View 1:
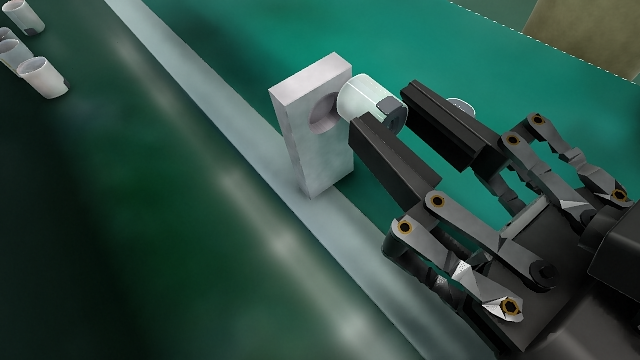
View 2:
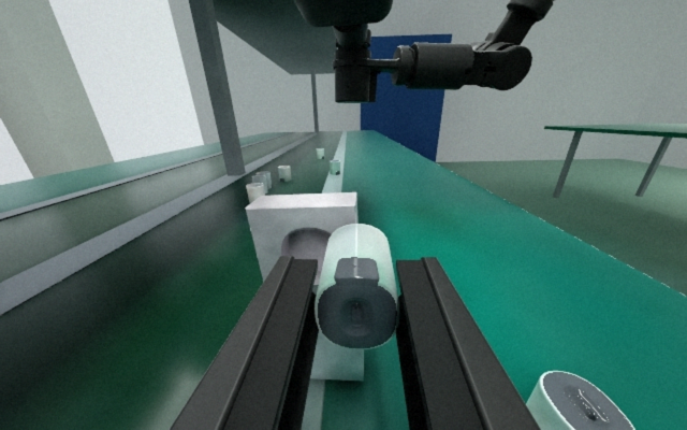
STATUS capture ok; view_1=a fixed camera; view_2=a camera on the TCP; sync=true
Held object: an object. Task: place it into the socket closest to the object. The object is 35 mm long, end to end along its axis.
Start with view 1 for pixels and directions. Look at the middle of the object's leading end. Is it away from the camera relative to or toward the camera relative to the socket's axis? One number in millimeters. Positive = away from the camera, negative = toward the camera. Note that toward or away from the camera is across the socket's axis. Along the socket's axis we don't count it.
+8.8

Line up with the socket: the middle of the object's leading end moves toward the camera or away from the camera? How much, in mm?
8.8 mm toward

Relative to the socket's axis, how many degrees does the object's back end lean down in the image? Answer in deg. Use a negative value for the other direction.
-1

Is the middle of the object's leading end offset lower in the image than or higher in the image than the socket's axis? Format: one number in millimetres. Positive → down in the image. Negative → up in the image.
-19.2

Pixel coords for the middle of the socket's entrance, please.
(326, 113)

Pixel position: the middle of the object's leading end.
(353, 95)

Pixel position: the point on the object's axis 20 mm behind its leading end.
(374, 112)

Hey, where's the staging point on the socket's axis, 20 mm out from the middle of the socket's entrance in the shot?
(346, 132)

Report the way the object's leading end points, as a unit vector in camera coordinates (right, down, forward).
[-0.60, -0.65, 0.47]

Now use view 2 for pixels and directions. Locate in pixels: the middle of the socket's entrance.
(311, 257)

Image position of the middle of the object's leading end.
(357, 254)

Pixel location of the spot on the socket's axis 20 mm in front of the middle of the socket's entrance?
(300, 287)

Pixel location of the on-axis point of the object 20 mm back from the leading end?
(357, 284)

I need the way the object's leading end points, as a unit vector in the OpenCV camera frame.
[0.07, -0.39, 0.92]

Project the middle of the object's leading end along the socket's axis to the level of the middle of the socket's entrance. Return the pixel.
(357, 253)

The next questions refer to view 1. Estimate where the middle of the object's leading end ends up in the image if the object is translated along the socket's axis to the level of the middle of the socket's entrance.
(352, 95)
